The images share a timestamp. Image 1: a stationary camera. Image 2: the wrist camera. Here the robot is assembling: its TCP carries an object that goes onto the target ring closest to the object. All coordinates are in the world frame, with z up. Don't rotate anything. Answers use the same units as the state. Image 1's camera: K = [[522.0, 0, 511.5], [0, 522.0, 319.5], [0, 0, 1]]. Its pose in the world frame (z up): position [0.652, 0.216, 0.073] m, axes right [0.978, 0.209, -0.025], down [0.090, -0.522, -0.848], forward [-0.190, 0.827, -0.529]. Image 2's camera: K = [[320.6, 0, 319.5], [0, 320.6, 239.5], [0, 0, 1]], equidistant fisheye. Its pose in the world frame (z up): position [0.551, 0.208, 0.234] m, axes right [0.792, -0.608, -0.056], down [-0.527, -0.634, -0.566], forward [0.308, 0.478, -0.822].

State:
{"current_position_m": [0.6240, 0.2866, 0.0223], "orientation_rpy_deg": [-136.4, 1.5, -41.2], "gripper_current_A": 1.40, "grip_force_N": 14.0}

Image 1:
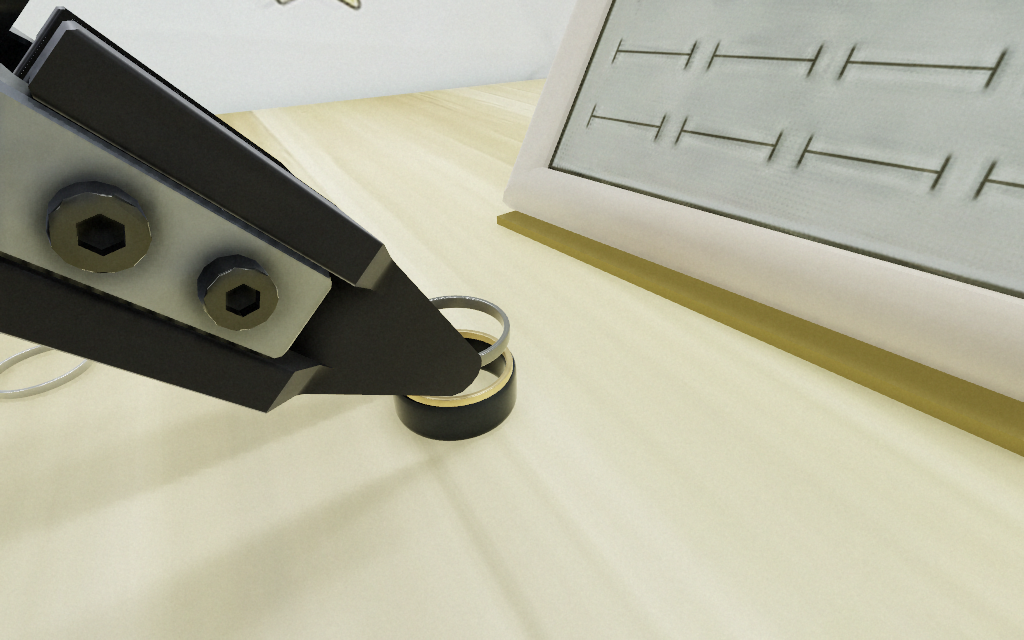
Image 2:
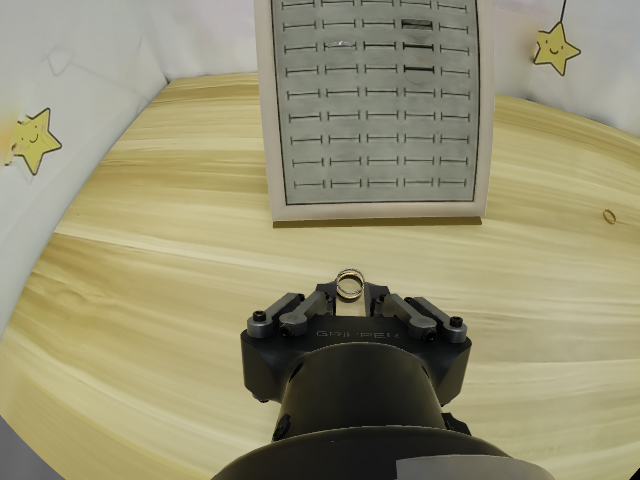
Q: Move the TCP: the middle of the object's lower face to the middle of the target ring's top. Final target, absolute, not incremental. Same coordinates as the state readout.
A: [0.6241, 0.2867, 0.0173]
